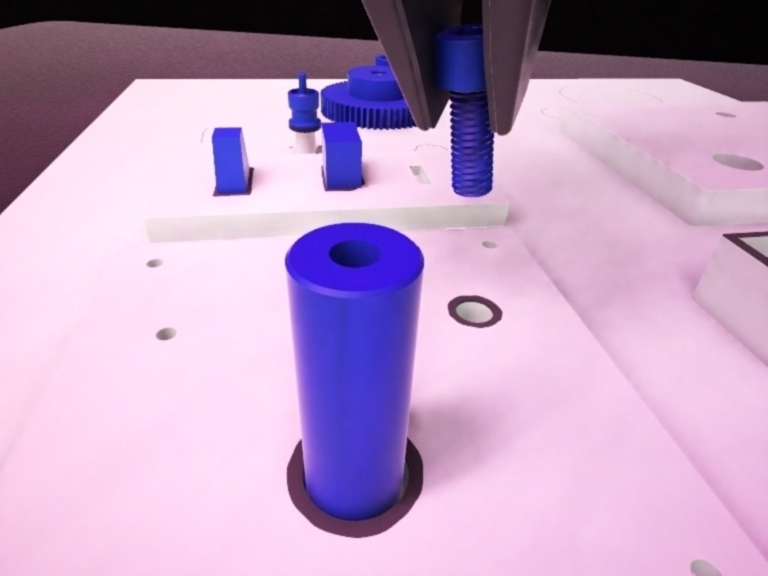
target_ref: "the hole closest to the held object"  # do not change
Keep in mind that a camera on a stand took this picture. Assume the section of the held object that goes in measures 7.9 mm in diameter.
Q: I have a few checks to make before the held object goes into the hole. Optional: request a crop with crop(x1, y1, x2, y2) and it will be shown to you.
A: crop(270, 0, 710, 440)
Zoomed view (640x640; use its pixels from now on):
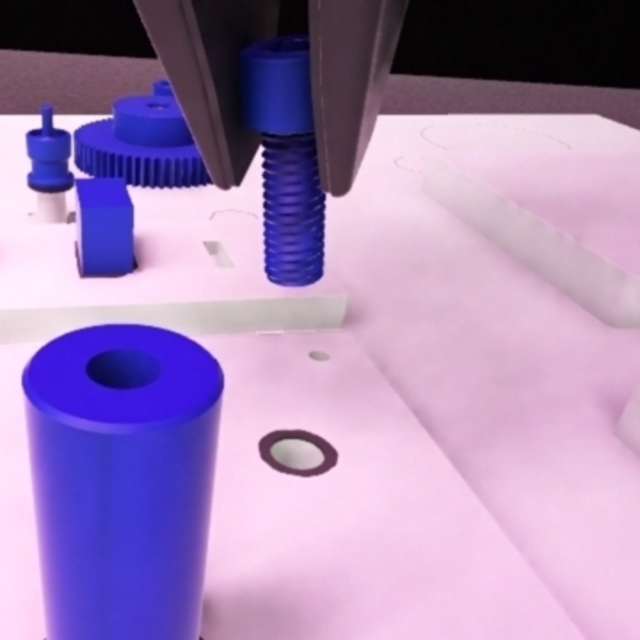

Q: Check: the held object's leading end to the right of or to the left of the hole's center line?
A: left

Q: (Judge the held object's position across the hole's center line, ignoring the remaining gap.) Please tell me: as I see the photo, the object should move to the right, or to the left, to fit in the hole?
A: To the right

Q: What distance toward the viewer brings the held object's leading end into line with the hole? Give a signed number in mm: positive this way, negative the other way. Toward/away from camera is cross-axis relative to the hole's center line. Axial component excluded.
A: -1.4

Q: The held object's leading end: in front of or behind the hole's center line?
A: in front

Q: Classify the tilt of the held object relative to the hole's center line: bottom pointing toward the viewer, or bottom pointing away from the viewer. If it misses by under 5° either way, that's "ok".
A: ok

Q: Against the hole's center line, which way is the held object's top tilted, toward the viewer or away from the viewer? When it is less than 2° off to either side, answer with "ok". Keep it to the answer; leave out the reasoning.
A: toward

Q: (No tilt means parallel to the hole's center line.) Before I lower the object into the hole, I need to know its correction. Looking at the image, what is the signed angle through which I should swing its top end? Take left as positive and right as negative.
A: -7°

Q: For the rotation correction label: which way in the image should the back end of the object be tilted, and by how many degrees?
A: Right, 7°

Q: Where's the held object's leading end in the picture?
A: (293, 273)

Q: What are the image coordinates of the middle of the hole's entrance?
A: (297, 451)

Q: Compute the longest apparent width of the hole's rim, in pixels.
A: 54 px

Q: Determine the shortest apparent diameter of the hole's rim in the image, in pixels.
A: 33 px

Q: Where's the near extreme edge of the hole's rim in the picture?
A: (295, 468)

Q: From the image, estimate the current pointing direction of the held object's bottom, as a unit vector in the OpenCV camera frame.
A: [0.10, 0.79, 0.60]

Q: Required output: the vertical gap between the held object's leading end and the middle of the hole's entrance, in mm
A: 30.6 mm

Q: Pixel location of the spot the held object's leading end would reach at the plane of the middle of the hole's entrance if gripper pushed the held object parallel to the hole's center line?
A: (267, 452)
